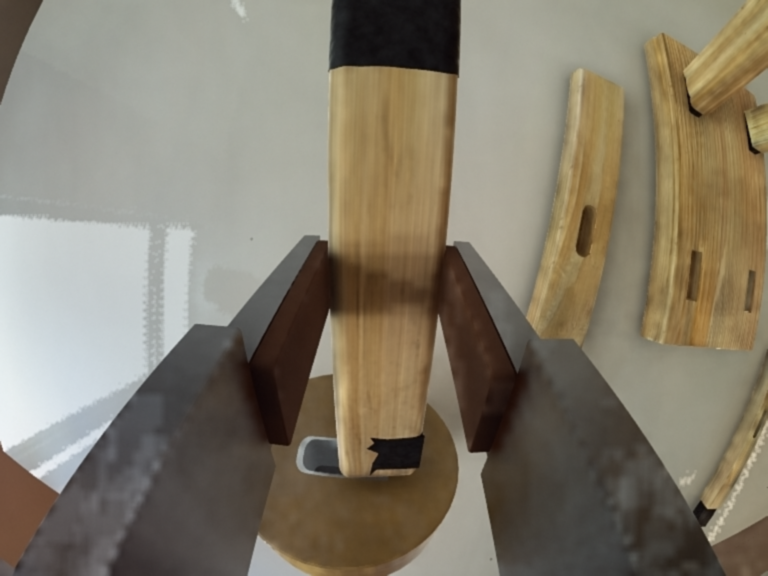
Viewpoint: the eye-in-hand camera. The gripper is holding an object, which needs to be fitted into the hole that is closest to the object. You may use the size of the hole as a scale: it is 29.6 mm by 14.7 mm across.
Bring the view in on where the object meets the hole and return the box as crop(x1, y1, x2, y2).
crop(130, 136, 570, 576)
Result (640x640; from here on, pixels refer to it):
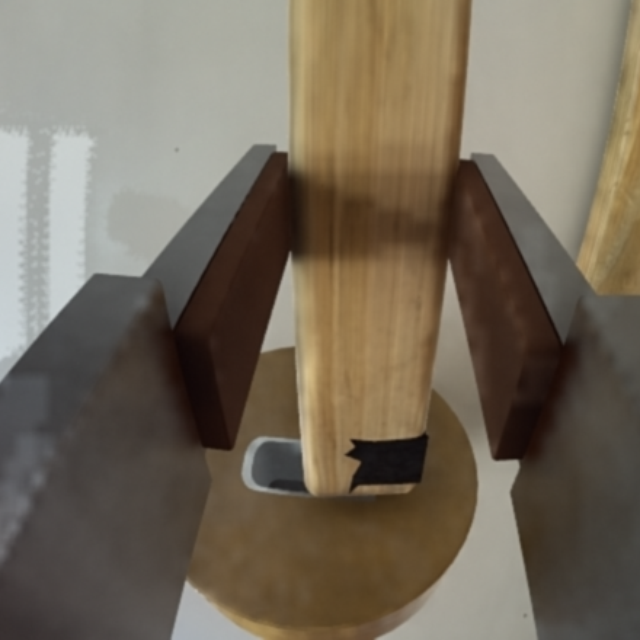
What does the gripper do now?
Tilt the object's back end 11° towards the camera, pivoting on its leading end. Twist it 7° clockwise, as seen from its back end. Move the object 12 mm left and 8 mm away from the camera. Then slide it straight in.
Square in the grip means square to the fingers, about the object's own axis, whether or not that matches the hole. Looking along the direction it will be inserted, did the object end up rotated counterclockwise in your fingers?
Yes
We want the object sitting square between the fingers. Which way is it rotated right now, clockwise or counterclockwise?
Right now it's rotated counterclockwise, by 6°.
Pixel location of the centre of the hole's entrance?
(309, 467)
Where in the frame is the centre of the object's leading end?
(360, 480)
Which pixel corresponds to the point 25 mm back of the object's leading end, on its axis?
(363, 407)
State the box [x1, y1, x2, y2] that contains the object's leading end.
[305, 462, 415, 498]
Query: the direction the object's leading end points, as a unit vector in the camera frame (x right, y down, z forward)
[-0.04, 0.91, 0.41]
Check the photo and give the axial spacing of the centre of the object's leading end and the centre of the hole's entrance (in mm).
7
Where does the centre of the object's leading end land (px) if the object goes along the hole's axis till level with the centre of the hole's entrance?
(359, 493)
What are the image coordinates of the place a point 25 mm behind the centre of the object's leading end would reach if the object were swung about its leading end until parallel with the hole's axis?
(362, 425)
